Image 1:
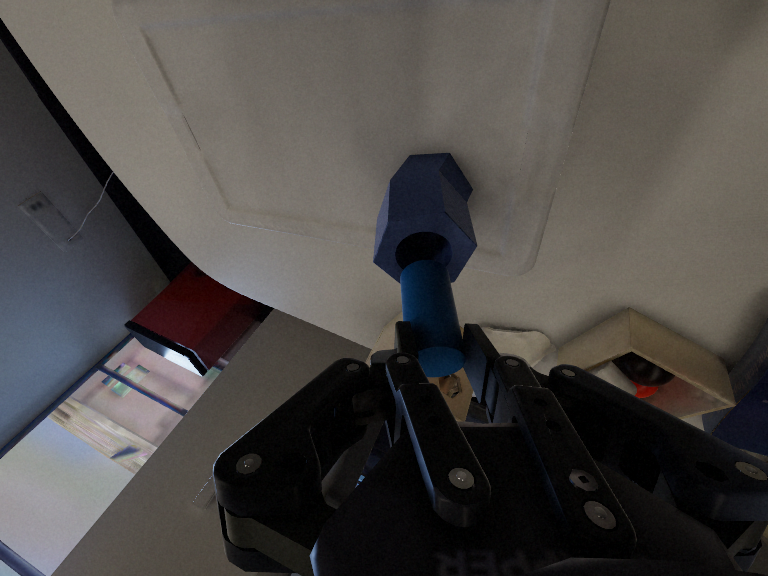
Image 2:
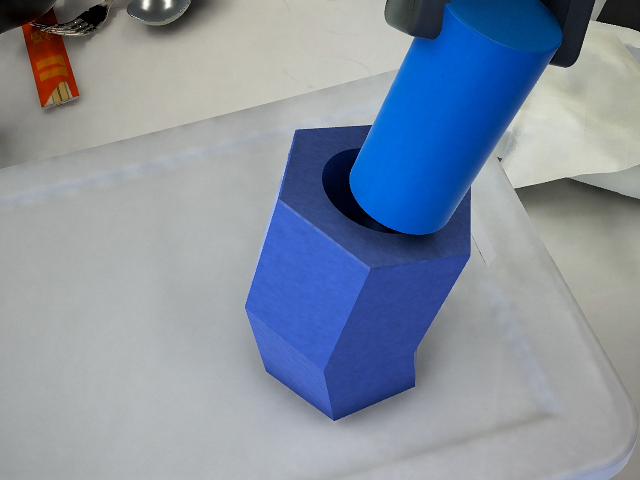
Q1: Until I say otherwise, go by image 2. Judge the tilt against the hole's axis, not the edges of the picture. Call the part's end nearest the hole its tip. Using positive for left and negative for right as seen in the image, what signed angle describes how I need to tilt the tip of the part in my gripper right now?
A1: -4°

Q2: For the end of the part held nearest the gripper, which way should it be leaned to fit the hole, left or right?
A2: left

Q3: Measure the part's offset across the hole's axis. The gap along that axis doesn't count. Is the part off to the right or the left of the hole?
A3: It's off to the right.

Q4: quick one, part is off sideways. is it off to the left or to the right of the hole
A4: to the right

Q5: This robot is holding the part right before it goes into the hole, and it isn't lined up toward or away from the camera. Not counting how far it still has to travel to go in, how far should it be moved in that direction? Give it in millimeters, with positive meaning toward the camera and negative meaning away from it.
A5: -8.7 mm

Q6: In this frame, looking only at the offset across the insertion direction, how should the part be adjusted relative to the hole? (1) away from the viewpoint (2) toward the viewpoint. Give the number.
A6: 1

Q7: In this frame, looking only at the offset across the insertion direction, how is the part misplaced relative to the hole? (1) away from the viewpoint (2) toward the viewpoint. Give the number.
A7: 2
